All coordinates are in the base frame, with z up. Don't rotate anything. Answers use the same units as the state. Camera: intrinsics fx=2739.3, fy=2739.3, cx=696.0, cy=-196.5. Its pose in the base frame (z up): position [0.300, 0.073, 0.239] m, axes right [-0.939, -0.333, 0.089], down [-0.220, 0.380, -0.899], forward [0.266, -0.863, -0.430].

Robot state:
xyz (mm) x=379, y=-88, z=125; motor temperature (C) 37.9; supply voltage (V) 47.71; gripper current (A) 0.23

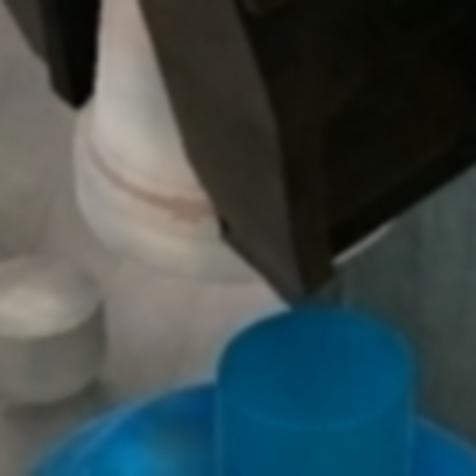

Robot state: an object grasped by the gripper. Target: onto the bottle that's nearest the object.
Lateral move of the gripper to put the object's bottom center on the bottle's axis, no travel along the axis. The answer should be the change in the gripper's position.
x=-6, y=-2, z=0
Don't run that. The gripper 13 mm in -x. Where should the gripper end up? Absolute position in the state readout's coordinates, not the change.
x=366, y=-88, z=125
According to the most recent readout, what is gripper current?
0.23 A
